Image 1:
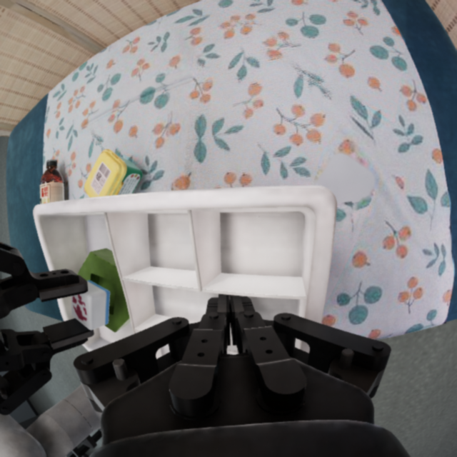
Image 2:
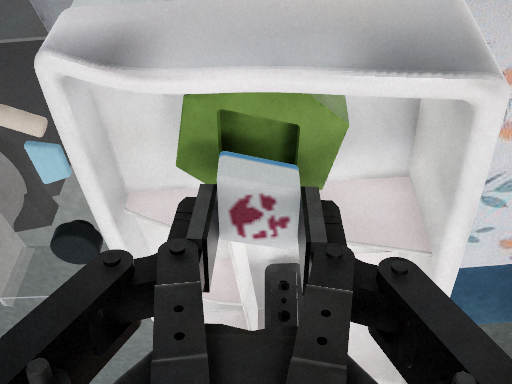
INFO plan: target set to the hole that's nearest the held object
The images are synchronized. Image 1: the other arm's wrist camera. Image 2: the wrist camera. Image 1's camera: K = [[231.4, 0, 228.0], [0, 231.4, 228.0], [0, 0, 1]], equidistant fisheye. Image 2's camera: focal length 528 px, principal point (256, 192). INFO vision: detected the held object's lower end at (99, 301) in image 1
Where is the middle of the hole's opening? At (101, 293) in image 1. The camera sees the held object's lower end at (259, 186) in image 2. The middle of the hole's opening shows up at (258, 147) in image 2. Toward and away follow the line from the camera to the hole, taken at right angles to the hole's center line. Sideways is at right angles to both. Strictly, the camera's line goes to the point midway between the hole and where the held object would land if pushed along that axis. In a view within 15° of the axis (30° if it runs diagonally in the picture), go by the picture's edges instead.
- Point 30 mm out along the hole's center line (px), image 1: (74, 305)
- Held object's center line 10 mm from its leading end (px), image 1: (88, 304)
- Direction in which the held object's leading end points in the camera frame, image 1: [0.43, -0.04, 0.90]
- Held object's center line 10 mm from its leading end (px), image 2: (259, 202)
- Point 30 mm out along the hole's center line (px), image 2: (256, 203)
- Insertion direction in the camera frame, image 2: [0.03, -0.73, 0.68]
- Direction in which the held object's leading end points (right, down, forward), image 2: [0.00, -0.62, 0.79]
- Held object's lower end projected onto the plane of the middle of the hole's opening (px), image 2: (259, 165)
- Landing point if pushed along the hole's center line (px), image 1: (109, 296)
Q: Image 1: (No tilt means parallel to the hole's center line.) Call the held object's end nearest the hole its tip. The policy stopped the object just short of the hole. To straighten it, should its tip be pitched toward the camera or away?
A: Its tip should be pitched away from the camera.
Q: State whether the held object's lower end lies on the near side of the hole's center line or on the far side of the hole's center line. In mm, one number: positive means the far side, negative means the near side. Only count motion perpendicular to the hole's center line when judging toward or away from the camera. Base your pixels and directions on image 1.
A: -8.8
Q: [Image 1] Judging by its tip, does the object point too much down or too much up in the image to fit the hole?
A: down
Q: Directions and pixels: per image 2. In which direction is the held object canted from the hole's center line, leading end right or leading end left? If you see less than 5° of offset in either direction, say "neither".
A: neither
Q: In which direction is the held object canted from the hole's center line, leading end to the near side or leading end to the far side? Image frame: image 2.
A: Far side
